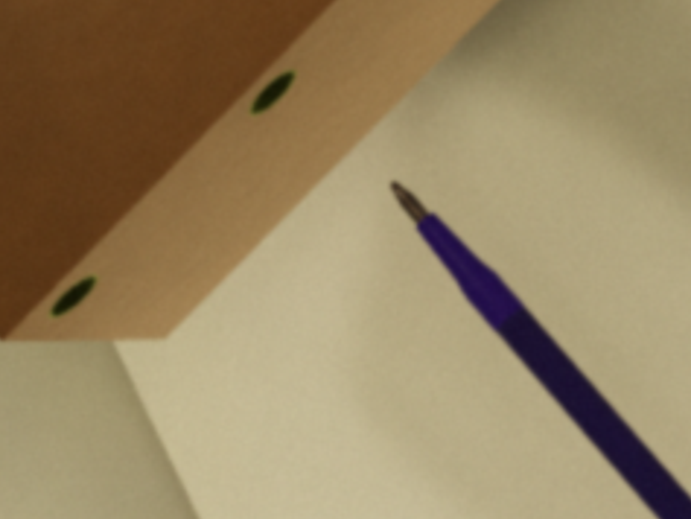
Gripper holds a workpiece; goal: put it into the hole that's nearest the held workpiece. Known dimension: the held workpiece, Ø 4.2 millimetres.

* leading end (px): (392, 183)
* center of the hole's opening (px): (272, 92)
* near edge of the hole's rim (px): (266, 86)
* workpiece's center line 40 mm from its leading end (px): (640, 468)
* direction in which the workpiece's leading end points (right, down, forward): [-0.65, -0.75, 0.11]
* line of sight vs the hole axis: 73.5°
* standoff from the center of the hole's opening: 13.2 mm
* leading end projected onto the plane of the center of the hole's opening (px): (303, 92)
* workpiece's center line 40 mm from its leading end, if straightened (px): (658, 453)
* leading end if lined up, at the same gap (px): (366, 187)
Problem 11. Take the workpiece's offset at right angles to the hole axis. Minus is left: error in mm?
2.2 mm
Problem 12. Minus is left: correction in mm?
-2.2 mm
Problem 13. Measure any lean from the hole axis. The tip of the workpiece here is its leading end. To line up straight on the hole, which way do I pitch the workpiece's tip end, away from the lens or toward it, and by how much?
Toward the lens, 8.3°
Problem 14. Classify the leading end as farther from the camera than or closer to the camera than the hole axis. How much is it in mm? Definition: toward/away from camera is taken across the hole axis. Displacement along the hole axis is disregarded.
farther, 7.4 mm
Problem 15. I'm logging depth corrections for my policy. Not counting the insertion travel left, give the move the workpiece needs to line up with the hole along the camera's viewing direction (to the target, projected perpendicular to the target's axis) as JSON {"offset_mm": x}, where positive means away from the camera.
{"offset_mm": -7.4}
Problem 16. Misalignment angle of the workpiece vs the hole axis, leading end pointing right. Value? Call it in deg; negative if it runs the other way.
3.6
